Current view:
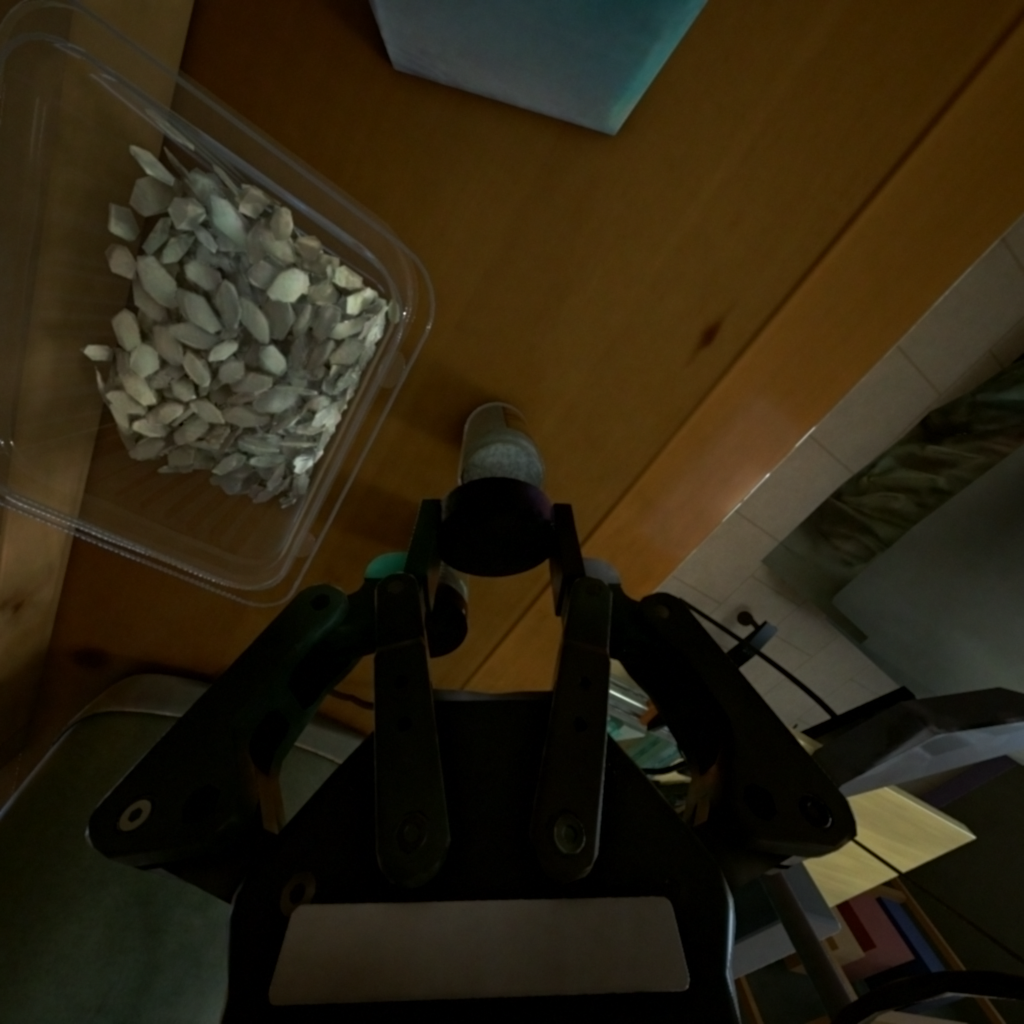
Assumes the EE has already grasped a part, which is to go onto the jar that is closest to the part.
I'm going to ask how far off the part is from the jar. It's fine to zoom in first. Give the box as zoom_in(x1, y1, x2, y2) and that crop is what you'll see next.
zoom_in(400, 400, 620, 620)
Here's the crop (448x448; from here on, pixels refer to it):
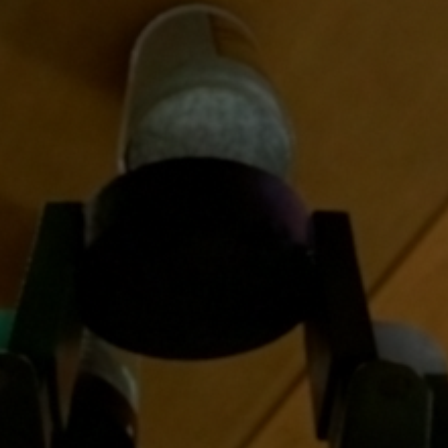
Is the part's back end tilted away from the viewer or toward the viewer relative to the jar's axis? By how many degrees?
Away, 23°
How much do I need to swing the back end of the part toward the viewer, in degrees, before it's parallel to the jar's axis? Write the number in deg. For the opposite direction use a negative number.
23
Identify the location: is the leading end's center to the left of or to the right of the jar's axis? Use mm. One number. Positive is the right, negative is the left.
-4.3
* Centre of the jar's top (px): (208, 165)
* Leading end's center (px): (194, 240)
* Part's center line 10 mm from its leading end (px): (195, 283)
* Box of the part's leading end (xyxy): [73, 155, 312, 309]
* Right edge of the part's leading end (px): (312, 232)
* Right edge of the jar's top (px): (288, 158)
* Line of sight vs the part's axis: 50°
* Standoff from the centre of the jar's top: 37.1 mm
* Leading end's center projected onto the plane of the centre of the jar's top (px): (189, 166)
